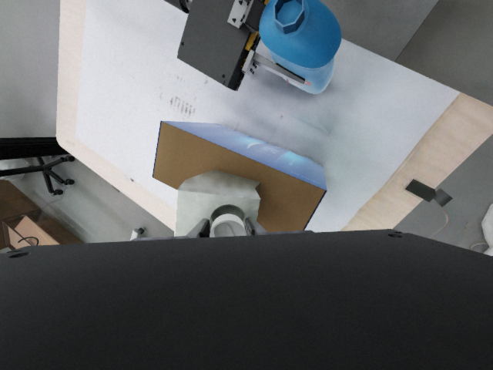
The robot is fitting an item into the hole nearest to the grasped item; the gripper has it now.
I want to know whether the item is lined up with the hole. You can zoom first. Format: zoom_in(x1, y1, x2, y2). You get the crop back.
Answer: zoom_in(180, 170, 280, 270)
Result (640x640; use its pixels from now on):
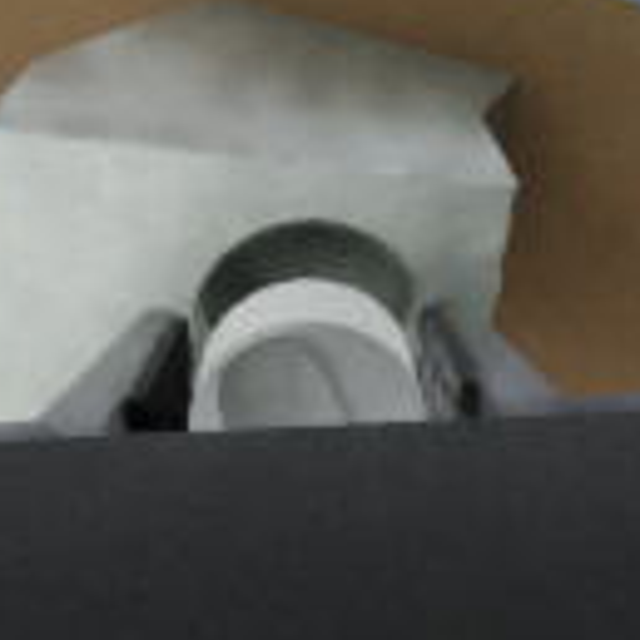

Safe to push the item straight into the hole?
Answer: No. Tilt the item's rear end 2° away from the camera, pivoting on its leading end. Move the item 7.2 mm towards the camera. Then push it straight in.
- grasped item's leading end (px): (307, 378)
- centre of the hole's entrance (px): (309, 329)
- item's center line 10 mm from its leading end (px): (307, 411)
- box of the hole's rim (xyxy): [190, 220, 424, 433]
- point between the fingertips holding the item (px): (307, 393)
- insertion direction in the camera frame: [-0.12, -0.27, 0.96]
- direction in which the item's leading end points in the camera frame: [-0.10, -0.23, 0.97]
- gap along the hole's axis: 1.7 mm
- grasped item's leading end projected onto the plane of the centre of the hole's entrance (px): (307, 373)
